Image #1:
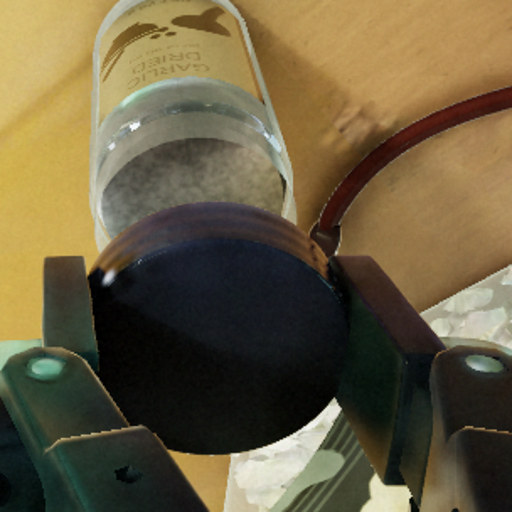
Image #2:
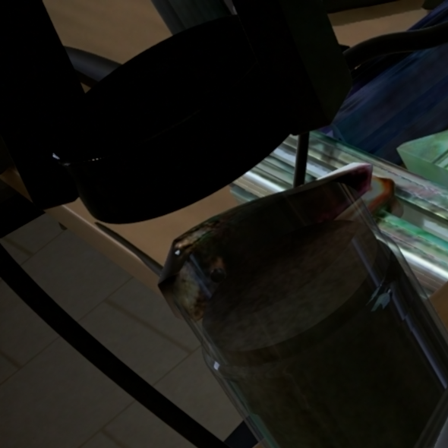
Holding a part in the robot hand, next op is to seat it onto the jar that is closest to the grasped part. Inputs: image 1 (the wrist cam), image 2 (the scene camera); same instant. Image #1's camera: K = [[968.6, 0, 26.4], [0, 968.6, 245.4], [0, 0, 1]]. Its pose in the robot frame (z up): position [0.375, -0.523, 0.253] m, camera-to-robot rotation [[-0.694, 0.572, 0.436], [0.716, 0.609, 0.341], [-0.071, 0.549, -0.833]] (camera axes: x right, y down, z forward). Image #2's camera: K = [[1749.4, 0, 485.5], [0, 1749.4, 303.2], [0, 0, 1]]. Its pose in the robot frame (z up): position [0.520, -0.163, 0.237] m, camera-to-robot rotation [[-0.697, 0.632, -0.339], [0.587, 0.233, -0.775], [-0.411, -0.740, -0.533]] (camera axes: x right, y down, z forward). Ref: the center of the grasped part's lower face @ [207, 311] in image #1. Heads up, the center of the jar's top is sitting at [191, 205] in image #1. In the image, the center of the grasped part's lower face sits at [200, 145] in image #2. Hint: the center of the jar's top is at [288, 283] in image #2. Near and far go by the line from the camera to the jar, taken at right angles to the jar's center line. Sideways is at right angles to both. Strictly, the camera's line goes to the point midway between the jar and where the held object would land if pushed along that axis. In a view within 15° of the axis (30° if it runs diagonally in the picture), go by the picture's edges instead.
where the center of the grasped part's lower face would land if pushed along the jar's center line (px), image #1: [193, 212]
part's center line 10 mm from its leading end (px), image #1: [212, 346]
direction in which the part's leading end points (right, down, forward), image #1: [0.08, -0.52, 0.85]
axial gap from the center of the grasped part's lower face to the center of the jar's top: 33 mm
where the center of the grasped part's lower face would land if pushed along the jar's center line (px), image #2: [290, 288]
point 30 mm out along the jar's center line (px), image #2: [208, 156]
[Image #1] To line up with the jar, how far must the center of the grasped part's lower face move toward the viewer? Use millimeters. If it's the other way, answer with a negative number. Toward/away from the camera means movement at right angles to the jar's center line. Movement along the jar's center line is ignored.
2
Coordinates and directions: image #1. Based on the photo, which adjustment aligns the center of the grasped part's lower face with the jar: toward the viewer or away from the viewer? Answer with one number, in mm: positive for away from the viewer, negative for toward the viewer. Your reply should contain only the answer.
-2
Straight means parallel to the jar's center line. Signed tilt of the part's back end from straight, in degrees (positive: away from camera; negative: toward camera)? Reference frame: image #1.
-2°
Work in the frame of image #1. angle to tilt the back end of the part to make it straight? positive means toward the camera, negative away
-2°
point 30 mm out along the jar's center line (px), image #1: [203, 292]
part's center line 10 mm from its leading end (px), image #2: [170, 98]
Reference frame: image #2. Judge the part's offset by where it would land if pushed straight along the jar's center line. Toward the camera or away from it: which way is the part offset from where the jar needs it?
Toward
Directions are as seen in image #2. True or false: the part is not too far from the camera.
True
